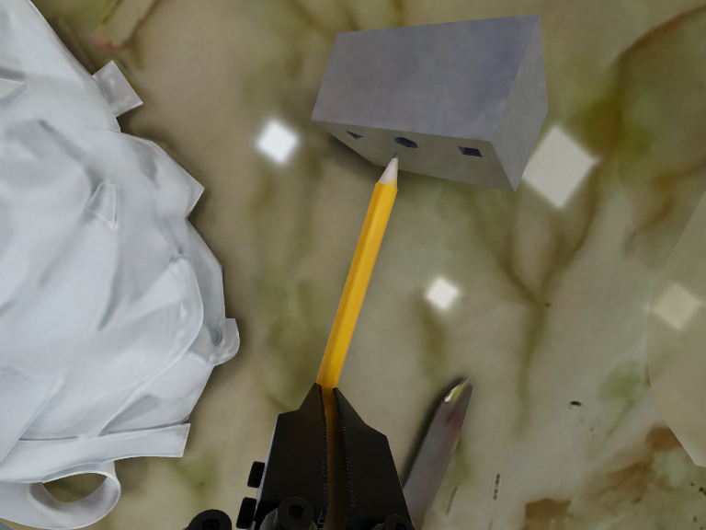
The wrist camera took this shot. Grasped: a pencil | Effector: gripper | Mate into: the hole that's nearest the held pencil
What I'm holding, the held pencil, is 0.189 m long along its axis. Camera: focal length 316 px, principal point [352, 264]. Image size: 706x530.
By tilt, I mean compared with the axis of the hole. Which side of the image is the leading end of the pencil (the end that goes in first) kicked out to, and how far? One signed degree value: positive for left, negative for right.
2°

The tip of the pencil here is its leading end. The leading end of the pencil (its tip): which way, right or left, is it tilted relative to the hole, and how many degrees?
Left, 2°

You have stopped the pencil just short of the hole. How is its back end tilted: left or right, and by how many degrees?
Right, 2°

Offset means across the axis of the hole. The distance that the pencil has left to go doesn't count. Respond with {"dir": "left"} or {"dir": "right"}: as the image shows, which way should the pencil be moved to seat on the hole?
{"dir": "right"}

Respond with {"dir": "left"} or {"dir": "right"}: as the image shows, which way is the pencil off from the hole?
{"dir": "left"}

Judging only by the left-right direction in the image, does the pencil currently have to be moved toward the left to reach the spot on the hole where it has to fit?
No
